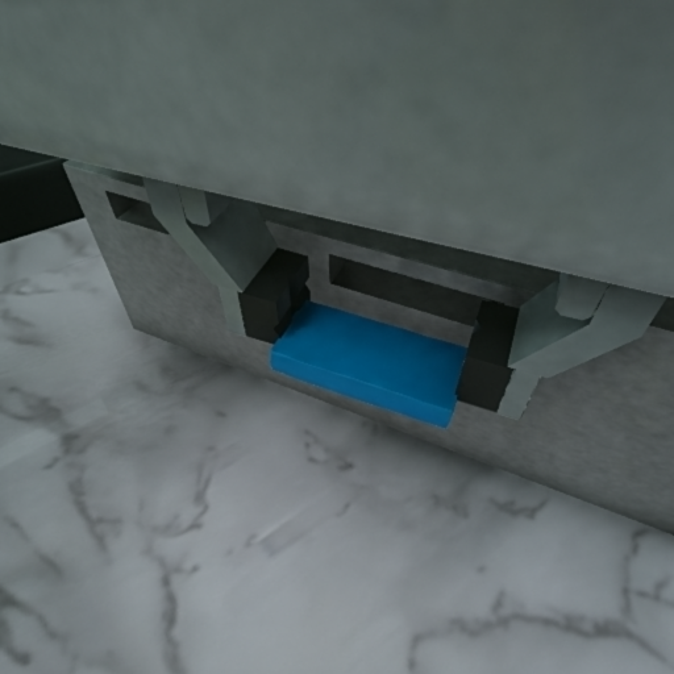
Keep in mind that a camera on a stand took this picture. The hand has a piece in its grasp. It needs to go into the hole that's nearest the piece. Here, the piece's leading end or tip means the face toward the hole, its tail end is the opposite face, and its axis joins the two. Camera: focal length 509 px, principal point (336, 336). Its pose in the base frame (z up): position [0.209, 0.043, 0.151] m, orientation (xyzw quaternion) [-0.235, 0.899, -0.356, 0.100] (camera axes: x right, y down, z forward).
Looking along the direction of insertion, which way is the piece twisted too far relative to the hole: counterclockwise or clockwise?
clockwise
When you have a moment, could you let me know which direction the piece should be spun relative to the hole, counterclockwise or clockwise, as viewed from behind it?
Counterclockwise
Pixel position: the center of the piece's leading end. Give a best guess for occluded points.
(383, 332)
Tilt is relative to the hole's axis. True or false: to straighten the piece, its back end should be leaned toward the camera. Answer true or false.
false
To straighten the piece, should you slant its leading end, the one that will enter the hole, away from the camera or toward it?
toward
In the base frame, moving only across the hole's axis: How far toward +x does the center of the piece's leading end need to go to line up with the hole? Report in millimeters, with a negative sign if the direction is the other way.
-2.1
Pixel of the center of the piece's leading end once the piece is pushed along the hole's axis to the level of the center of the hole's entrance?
(401, 300)
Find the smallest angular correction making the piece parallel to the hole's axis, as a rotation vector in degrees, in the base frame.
[-1, 0, -4]
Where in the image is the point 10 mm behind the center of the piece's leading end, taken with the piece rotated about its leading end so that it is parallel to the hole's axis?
(367, 359)
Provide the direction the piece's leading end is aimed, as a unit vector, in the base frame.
[0.14, -0.99, -0.02]
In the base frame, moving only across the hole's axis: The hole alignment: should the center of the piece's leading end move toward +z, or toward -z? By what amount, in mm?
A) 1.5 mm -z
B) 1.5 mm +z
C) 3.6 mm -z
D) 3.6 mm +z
D
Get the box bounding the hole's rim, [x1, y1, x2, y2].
[328, 253, 505, 333]
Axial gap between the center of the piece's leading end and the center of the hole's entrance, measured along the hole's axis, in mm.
12.9 mm
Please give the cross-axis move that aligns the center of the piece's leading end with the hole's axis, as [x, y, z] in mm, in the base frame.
[-2.1, -0.2, 3.6]
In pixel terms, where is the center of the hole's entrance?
(410, 292)
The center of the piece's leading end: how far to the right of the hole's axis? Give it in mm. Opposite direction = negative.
-1.0
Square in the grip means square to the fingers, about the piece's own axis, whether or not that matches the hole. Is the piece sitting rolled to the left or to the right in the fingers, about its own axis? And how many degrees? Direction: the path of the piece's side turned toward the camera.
1.5° right
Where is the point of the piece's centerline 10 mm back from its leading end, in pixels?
(370, 360)
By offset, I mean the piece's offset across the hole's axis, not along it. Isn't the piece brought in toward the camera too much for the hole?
No
